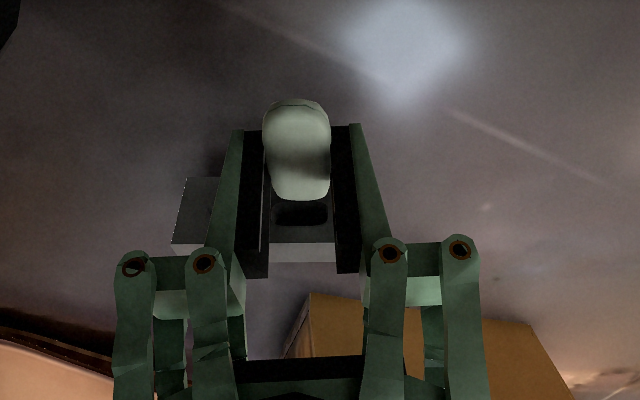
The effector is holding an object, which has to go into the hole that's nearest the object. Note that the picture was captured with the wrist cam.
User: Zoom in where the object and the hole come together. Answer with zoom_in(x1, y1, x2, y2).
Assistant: zoom_in(180, 40, 380, 240)
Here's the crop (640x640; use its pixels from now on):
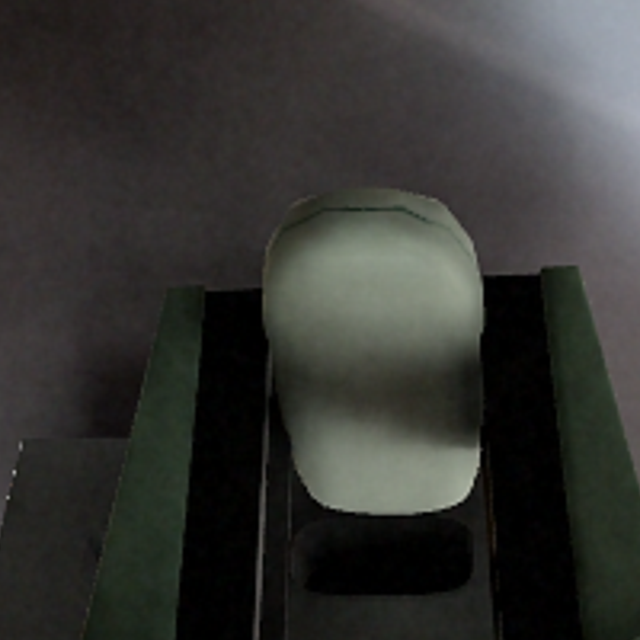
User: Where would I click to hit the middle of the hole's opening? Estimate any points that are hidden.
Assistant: [382, 554]
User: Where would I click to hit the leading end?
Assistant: [393, 502]
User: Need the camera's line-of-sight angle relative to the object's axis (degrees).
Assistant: 31
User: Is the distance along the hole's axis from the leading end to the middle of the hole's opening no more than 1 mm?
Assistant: no
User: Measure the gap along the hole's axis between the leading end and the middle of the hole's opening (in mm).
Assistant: 7
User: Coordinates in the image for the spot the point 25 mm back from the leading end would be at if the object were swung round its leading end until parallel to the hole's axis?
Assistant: [380, 387]
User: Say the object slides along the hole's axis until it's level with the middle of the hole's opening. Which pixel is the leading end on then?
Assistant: [396, 528]
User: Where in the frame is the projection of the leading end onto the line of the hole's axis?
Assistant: [379, 529]
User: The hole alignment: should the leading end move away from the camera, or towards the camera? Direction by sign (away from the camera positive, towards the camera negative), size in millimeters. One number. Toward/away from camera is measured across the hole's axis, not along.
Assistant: -4
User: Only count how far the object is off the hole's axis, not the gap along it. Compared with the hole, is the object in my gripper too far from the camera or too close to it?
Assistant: It's too far from the camera.
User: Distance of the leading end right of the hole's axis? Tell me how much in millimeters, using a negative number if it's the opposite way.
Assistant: 2
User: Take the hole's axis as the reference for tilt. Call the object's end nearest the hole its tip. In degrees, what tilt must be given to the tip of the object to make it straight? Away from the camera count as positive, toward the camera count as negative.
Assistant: -4°
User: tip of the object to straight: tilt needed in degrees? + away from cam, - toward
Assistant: -4°
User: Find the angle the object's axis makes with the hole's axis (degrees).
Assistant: 4
